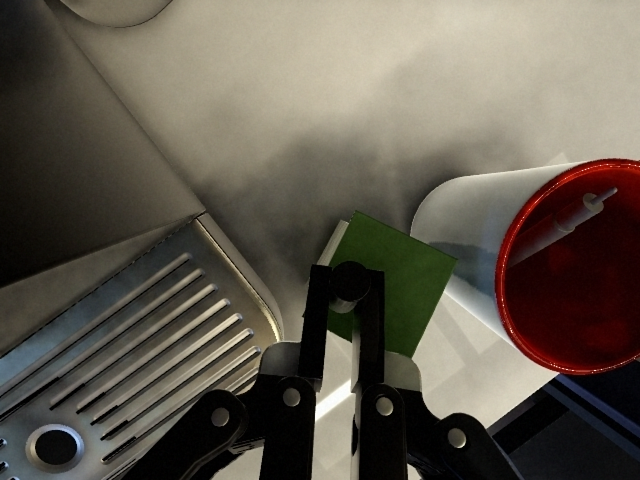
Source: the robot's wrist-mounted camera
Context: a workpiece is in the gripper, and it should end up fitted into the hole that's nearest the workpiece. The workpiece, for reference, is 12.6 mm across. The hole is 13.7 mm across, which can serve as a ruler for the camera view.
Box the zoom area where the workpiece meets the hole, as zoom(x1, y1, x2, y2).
zoom(300, 240, 400, 340)
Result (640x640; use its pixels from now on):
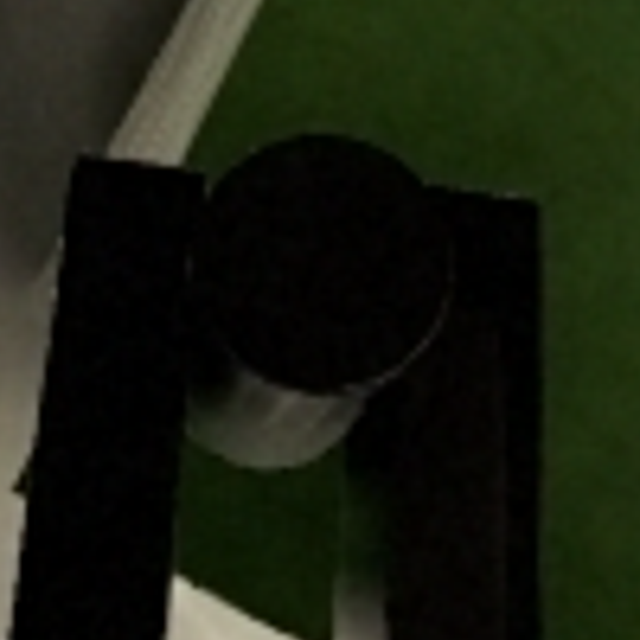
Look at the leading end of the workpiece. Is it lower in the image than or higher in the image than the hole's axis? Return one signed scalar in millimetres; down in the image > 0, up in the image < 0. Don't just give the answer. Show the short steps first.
Leading end at (266, 369), hole at (265, 363)
Gap along the axis ≈ 1.6 mm
Pushed straight in, it lands at (266, 368)
Its miss has a component of 5.0 px down in the image
Scale that way ≈ 15.55 px/mm
Offset = 5.0 / 15.55 = 0.3 mm
So: +0.3
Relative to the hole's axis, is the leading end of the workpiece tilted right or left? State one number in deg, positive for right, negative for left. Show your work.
Leading end at (266, 369)
30 mm back along its center line: (303, 299)
If it were straight, that would be at (266, 393)
The difference has a component of 37.7 px right
At about 19.23 px/mm, that's 37.7 / 19.23 = 2.0 mm
Its rear end leans asin(2.0 / 30) = 4° that way, so its leading end points left
So: -4
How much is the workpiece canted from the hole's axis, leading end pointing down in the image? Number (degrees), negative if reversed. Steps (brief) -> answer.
Leading end at (266, 369)
30 mm back along its center line: (303, 299)
If it were straight, that would be at (266, 393)
The difference has a component of 93.6 px up in the image
At about 19.38 px/mm, that's 93.6 / 19.38 = 4.8 mm
Its rear end leans asin(4.8 / 30) = 9° that way, so its leading end points down in the image
So: +9
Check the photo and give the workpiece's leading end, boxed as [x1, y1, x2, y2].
[169, 273, 363, 468]
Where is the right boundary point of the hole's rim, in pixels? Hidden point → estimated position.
(371, 364)
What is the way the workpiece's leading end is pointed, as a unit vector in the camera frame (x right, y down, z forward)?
[-0.01, 0.27, 0.96]
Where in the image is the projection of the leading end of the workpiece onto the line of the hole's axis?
(265, 364)
